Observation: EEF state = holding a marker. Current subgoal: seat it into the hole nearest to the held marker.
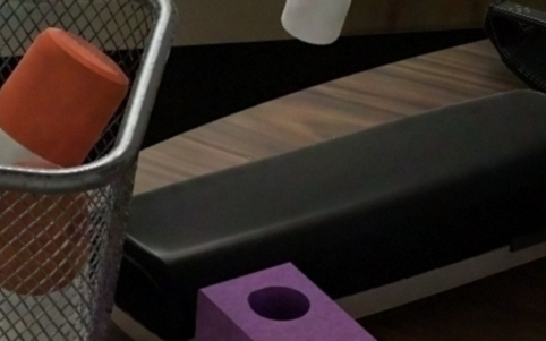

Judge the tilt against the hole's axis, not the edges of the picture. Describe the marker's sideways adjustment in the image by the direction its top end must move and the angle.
Left, 13°
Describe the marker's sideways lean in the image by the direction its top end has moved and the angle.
Right, 13°
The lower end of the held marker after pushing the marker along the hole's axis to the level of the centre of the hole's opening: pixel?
x=286, y=305
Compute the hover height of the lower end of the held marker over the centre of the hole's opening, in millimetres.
75.7
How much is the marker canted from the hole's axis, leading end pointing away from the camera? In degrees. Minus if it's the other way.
0
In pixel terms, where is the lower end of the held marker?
x=308, y=30
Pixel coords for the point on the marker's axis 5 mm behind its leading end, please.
x=315, y=11
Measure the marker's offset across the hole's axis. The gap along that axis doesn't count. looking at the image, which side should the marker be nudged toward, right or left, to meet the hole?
left
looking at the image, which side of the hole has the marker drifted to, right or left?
right
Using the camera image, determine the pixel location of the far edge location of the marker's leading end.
x=310, y=15
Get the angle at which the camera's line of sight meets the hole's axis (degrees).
56
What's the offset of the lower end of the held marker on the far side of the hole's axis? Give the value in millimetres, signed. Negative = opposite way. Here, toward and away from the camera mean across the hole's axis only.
-0.6
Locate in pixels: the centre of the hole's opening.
x=278, y=303
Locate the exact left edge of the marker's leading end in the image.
x=279, y=22
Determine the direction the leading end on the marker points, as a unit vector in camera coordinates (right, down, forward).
[-0.25, 0.79, 0.55]
